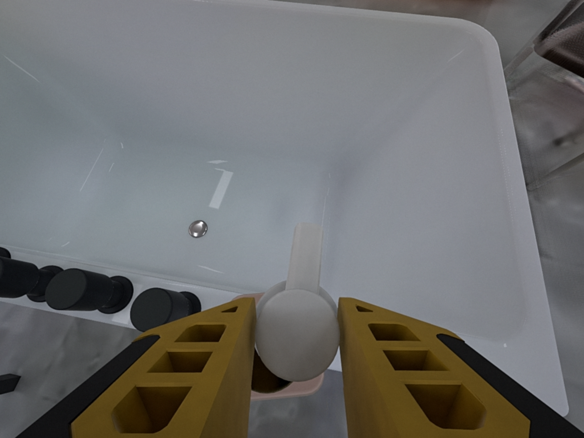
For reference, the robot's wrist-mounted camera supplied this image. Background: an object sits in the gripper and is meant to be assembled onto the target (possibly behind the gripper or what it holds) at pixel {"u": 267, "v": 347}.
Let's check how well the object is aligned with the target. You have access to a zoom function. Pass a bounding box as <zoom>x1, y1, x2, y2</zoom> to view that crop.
<zoom>190, 178, 450, 438</zoom>
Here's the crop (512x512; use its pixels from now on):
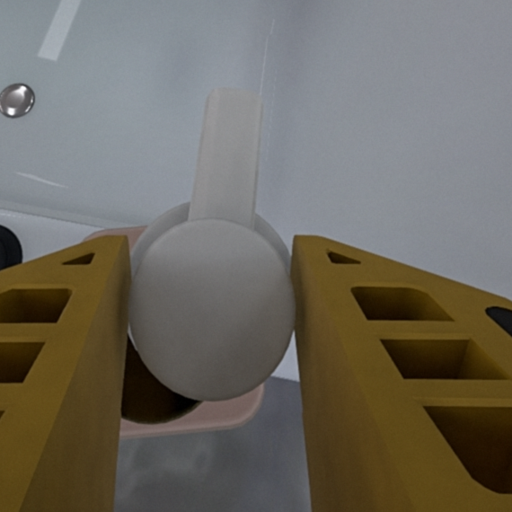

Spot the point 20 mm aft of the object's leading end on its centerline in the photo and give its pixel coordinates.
(210, 296)

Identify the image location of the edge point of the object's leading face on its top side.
(209, 199)

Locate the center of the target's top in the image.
(152, 333)

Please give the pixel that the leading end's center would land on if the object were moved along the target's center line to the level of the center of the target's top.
(209, 287)

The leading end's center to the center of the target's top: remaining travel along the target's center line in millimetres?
Can't tell exactly from nearly end-on: probably 9 to 25 mm. A side view would settle it.

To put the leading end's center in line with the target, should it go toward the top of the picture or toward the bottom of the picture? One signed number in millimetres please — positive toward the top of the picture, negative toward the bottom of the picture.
-11.2

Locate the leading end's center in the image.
(210, 289)

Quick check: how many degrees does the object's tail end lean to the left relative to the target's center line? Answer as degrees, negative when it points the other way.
0

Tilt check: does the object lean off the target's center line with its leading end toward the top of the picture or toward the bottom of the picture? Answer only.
up

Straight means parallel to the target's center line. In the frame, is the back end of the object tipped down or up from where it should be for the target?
down

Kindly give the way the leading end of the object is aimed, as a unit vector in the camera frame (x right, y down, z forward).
[0.01, 0.34, 0.94]

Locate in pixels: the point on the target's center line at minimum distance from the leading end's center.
(144, 342)
